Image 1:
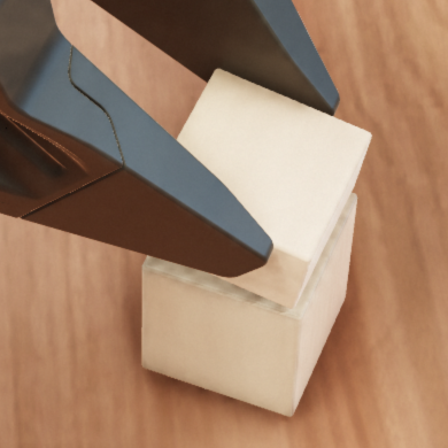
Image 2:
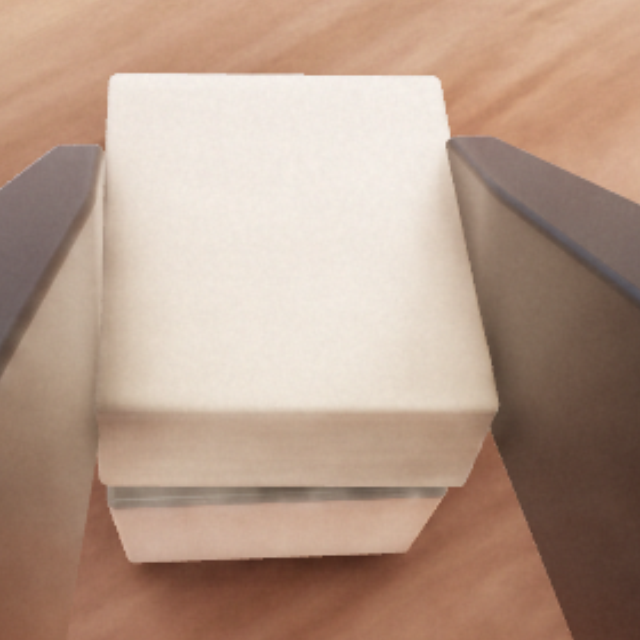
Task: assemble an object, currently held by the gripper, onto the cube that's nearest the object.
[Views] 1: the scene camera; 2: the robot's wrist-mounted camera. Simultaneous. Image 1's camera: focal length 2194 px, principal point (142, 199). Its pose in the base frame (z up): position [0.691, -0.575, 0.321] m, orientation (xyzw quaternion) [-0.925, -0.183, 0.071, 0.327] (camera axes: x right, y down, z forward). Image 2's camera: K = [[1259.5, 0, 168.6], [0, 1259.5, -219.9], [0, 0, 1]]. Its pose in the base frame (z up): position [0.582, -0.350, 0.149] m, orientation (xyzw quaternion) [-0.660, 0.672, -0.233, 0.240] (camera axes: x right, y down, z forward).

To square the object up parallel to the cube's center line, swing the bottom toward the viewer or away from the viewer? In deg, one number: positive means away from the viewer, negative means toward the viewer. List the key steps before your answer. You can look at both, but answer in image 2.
If it were straight, the object would be seen about 17° from end-on
It's seen about 25° from end-on
Its back end leans 25 - 17 = 8° away from the viewer, so its bottom points toward the viewer
Final answer: 8
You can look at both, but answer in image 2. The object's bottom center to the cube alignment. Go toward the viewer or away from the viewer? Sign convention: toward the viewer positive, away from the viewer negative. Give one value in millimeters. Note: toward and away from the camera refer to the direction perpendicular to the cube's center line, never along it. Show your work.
Image 2: bottom at (273, 312), cube at (266, 320)
Image 1: bottom at (247, 213), cube at (250, 228)
Let g be the gap along the axis, d the offset away from image 2's camera, and s the offset to the right in image 2
s ≈ 0.4 mm
In image 2 it looks 0.7 mm out along the axis: 0.28 g + 0.96 d - 0.01 s = 0.7
In image 1 it looks 2.4 mm out along the axis: 0.62 g - 0.41 d - 0.67 s = 2.4
Solving: g = 4.0 mm, d = -0.4 mm
Final answer: -0.4
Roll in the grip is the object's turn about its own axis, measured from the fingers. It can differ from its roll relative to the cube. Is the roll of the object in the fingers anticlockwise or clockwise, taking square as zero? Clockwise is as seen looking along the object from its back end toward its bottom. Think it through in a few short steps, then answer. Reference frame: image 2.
Across its bottom, its midline runs from (106, 311) to (439, 314)
Square in the fingers, that would run from (106, 316) to (438, 309)
So it's rolled about 2° clockwise
Final answer: Clockwise
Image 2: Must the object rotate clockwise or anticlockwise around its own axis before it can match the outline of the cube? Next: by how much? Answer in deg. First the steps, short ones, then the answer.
Across its bottom, its midline runs from (106, 311) to (439, 314)
Matched to the cube, that would run from (106, 314) to (439, 310)
So it's rolled about 1° clockwise
Final answer: Anticlockwise, 1°
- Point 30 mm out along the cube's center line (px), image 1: (254, 110)
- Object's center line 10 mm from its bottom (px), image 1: (256, 179)
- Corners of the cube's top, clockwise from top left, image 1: (201, 143), (359, 192), (302, 318), (137, 264)
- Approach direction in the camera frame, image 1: [0.01, 0.63, 0.78]
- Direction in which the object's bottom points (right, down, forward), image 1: [-0.12, 0.57, 0.81]
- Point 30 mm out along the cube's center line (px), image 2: (285, 195)
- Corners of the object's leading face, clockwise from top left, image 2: (113, 165), (417, 167), (466, 491), (98, 488)
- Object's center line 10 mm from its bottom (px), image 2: (279, 256)
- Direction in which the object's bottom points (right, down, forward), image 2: [0.00, 0.74, 0.67]
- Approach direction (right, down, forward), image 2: [0.01, 0.63, 0.78]
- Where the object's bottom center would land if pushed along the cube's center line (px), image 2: (270, 326)
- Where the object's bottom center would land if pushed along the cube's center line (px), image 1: (246, 228)
